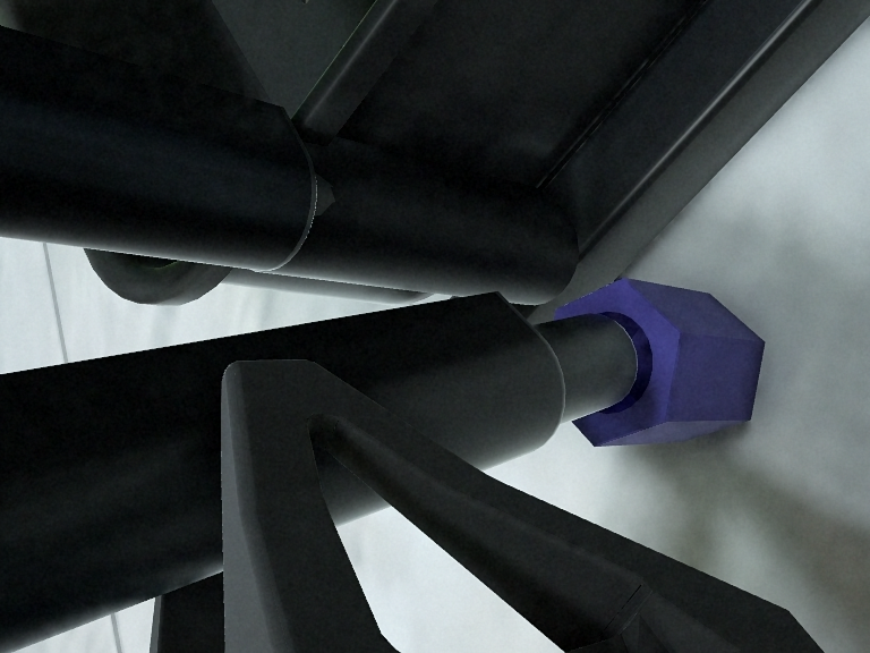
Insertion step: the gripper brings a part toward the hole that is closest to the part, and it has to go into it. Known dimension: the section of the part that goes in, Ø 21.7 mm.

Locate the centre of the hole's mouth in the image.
(607, 362)

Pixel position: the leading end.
(597, 359)

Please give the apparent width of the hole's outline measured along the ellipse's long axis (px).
102 px

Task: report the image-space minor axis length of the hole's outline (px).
87 px

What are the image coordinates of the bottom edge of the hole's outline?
(604, 413)

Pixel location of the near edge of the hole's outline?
(652, 365)

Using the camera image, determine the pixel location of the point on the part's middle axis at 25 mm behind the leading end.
(533, 378)

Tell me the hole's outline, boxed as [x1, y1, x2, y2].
[565, 311, 652, 413]

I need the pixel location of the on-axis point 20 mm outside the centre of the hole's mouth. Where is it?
(556, 359)

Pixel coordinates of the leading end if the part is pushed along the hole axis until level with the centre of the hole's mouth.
(609, 360)

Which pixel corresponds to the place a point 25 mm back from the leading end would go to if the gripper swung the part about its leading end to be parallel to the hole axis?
(531, 355)

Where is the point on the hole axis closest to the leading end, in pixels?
(595, 361)

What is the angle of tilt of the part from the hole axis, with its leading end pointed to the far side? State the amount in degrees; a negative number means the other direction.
1

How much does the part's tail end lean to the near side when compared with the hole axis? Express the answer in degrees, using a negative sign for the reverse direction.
1

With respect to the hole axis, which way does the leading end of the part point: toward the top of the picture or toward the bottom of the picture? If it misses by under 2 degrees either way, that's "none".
Up
